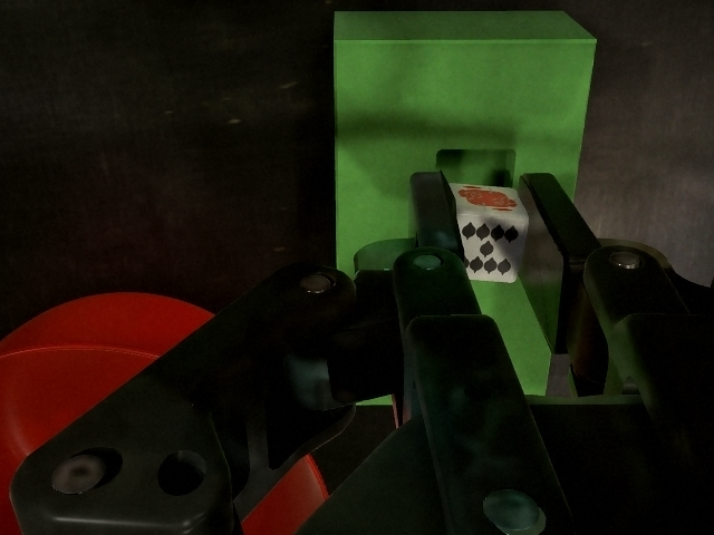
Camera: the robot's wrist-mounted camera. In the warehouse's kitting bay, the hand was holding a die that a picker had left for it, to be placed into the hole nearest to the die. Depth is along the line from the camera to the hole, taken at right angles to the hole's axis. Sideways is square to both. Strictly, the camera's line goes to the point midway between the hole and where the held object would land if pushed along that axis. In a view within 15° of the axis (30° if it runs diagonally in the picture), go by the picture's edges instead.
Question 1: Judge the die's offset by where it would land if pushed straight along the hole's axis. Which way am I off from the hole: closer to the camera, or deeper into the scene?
Deeper into the scene.
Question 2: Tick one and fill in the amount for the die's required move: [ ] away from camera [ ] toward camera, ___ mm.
Toward camera, 1.7 mm
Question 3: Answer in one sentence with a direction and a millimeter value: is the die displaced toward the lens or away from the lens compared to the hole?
It is displaced 1.7 mm away from the lens.
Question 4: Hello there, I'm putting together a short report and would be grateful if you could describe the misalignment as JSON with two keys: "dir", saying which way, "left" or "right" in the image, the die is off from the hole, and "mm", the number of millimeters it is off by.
{"dir": "left", "mm": 2.0}
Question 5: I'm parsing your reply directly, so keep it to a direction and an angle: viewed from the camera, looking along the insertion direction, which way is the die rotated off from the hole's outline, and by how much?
clockwise 6°
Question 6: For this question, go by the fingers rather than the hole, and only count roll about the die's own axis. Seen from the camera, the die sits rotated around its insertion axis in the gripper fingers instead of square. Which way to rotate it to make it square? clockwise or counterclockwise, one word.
counterclockwise
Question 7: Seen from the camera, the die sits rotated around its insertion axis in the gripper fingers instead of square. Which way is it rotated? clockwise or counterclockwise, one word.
clockwise
